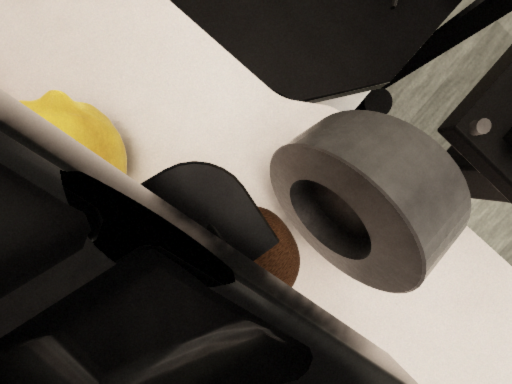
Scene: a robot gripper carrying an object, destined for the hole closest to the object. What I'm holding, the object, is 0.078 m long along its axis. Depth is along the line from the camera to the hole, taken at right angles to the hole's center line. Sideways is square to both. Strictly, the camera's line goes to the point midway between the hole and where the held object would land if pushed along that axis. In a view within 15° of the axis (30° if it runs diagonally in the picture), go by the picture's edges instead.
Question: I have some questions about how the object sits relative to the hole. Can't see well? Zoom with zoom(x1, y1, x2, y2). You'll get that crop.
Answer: zoom(250, 100, 430, 280)
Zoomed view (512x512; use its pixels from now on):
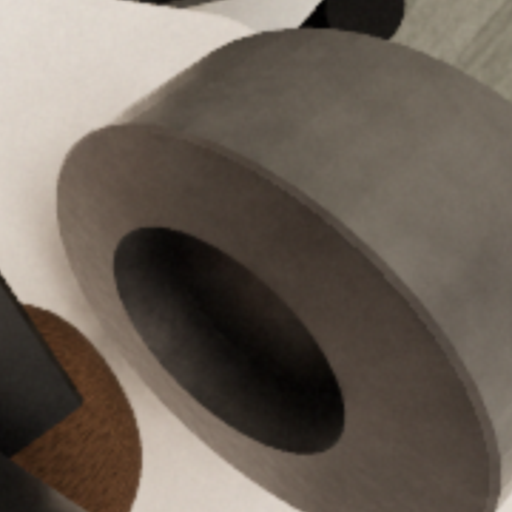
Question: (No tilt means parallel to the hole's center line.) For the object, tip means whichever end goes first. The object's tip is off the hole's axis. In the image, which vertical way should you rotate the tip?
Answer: Up
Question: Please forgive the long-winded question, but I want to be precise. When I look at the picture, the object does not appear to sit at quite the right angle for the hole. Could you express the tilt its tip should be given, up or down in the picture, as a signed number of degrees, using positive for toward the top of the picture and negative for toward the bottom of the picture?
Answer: +7°
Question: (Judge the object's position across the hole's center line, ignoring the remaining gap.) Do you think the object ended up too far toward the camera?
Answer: No
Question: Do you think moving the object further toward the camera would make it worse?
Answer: No
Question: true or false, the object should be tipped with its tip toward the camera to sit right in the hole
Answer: false
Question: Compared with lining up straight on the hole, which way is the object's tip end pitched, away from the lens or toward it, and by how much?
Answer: Toward the lens, 6°
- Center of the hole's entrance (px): (209, 342)
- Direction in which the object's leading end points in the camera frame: [0.85, -0.51, 0.15]
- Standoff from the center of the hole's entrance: 19 mm
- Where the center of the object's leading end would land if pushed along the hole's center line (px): (175, 313)
